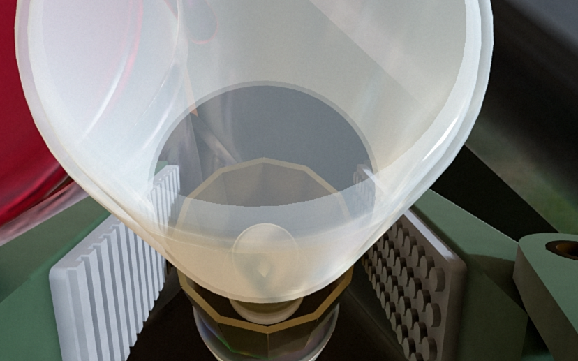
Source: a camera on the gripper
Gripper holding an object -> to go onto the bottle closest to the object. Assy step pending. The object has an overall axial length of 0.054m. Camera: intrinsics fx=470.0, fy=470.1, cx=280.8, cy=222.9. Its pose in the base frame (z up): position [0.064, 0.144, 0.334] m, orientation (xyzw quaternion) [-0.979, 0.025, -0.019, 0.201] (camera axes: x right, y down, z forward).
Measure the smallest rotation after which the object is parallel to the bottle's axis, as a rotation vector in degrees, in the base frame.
[-9, 1, 0]
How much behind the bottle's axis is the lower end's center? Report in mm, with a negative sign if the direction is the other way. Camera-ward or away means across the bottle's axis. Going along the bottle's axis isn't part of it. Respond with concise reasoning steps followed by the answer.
Lower end at (264, 185), bottle at (265, 239)
Gap along the axis ≈ 11.1 mm
Pushed straight on, it lands at (264, 208)
Its miss has a component of 30.2 px away from the viewer
Scale that way ≈ 4.15 px/mm
Offset = 30.2 / 4.15 = 7.3 mm
Answer: 7.3
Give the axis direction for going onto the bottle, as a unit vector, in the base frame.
[0.00, 0.00, -1.00]
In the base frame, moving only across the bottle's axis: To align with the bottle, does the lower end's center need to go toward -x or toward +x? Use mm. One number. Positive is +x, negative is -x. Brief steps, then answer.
Move to the right ≈ 0.0 mm, along [1.00, -0.03, 0.00]
Move away from the viewer ≈ -7.3 mm, along [0.03, 1.00, 0.00]
x: 0.0 × 1.0 + -7.3 × 0.03 = -0.2 mm
Answer: -0.2
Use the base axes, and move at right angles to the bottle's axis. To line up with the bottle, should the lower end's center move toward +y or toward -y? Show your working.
Move to the right ≈ 0.0 mm, along [1.00, -0.03, 0.00]
Move away from the viewer ≈ -7.3 mm, along [0.03, 1.00, 0.00]
y: 0.0 × -0.03 + -7.3 × 1.0 = -7.3 mm
Answer: -y
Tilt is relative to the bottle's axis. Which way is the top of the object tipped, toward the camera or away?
toward
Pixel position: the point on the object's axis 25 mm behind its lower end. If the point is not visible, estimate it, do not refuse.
(262, 133)
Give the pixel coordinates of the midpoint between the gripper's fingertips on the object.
(266, 205)
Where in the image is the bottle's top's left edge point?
(171, 240)
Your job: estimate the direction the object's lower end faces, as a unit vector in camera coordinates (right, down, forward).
[-0.02, 0.24, 0.97]
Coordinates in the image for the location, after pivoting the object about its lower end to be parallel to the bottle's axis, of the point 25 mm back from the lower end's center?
(263, 110)
